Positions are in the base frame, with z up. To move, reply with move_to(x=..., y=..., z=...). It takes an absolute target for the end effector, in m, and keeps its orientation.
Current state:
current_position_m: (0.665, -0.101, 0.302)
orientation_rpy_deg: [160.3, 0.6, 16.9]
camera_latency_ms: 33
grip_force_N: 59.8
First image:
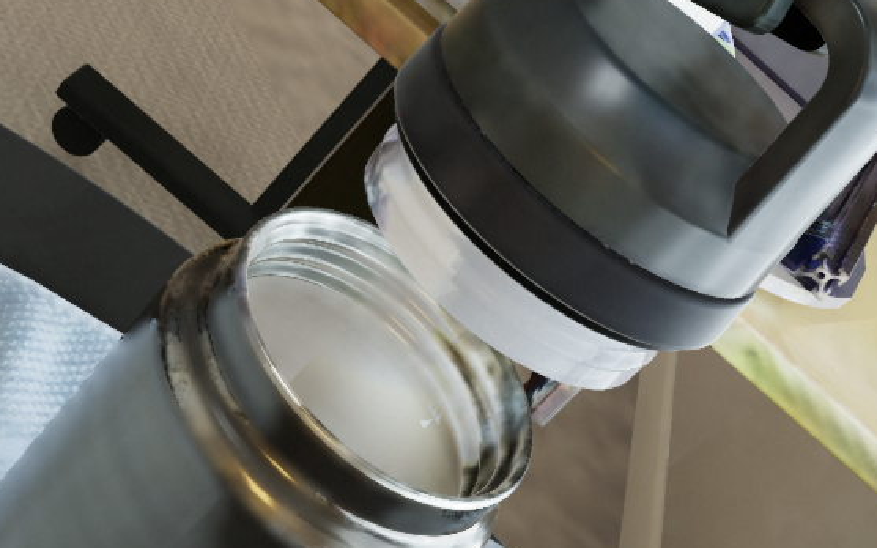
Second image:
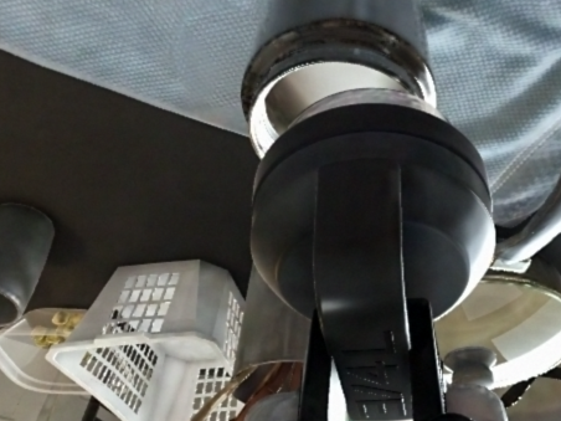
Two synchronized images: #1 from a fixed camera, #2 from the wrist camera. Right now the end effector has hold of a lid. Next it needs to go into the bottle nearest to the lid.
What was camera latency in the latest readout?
33 ms
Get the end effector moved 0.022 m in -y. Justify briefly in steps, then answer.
Now at (0.665, -0.101, 0.302)
Move by (0.000, -0.022, 0.000)
x: 0.665 + 0.000 = 0.665
y: -0.101 - 0.022 = -0.123
z: 0.302 + 0.000 = 0.302
Answer: move_to(x=0.665, y=-0.123, z=0.302)
